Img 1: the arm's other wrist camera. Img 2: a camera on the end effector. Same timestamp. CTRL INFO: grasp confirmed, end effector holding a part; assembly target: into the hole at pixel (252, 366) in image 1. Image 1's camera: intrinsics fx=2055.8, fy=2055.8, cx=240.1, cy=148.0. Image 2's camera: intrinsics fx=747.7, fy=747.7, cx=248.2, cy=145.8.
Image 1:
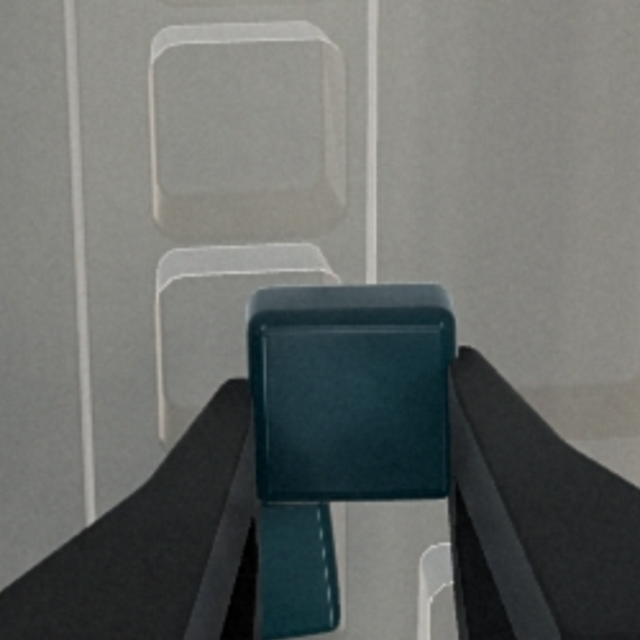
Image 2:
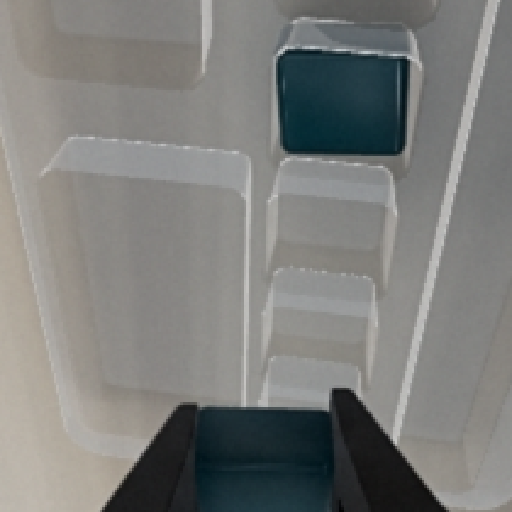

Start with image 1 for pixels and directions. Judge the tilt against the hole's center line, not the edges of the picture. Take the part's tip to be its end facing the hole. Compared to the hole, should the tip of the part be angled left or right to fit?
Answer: Left.
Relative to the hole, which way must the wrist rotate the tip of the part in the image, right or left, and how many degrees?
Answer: Left, 6 degrees
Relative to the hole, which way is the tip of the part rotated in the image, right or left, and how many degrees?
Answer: Right, 6 degrees
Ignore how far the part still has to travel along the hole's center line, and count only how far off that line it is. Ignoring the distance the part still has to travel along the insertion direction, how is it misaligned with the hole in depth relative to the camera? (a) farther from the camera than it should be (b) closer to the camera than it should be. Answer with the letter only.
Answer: b
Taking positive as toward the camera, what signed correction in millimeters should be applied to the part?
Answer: -9.9 mm
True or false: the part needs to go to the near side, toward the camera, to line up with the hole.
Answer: False
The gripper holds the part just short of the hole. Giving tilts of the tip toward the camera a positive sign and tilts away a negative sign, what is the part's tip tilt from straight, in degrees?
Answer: -3°
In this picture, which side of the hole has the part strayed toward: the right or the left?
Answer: It has strayed toward the right.
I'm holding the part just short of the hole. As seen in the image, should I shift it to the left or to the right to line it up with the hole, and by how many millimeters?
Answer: To the left, 9.9 mm
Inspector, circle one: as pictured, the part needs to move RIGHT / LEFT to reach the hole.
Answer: Left
